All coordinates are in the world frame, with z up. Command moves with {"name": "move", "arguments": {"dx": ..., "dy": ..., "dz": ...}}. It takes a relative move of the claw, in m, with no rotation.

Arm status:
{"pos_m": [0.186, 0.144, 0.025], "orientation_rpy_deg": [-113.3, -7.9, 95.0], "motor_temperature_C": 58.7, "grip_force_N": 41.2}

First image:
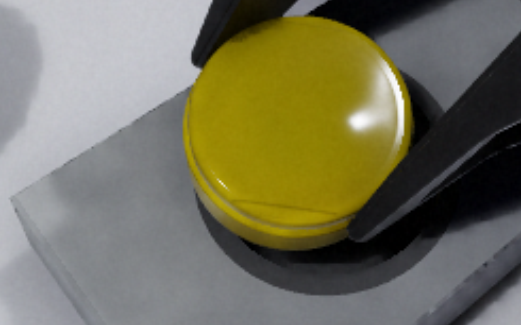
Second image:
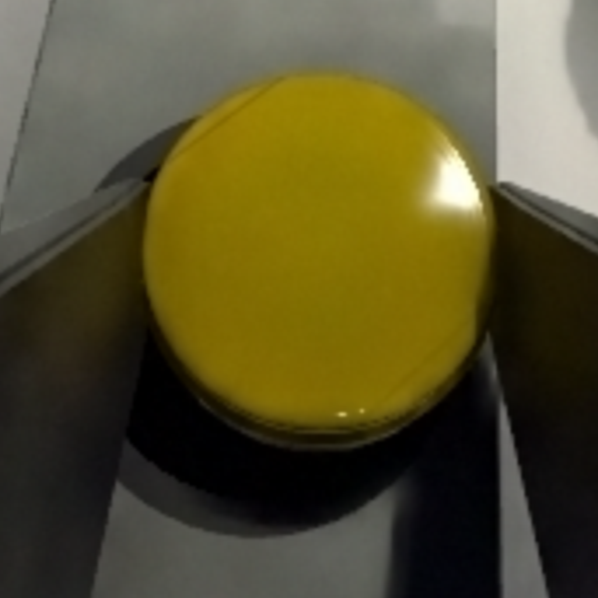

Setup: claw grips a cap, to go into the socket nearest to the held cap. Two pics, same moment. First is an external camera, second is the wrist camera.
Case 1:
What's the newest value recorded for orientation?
[-113.3, -7.9, 95.0]
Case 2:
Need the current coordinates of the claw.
[0.186, 0.144, 0.025]
